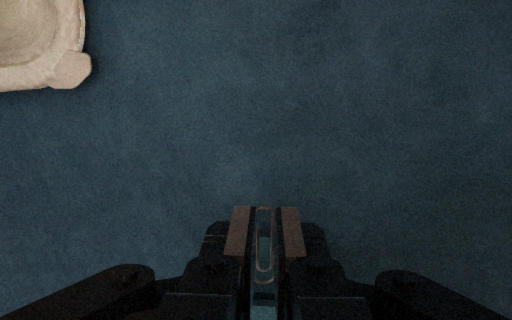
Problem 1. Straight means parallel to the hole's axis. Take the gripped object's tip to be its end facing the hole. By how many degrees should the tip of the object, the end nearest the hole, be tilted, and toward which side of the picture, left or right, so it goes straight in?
5° to the right
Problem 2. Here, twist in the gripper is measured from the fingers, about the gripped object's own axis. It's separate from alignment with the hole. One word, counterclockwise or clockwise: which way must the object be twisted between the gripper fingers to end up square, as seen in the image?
clockwise
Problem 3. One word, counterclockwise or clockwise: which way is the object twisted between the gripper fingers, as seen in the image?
counterclockwise
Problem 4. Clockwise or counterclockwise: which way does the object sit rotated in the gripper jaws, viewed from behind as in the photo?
Counterclockwise
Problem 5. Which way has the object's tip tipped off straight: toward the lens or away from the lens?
Away from the lens, by 2°.
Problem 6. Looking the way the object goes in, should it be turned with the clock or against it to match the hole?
With it
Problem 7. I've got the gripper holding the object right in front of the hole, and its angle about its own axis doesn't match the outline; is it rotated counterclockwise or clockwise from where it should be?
It's rotated 23° counterclockwise from where it should be.
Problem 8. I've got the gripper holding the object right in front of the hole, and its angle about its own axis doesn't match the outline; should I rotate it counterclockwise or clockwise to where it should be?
Rotate it 23° clockwise.
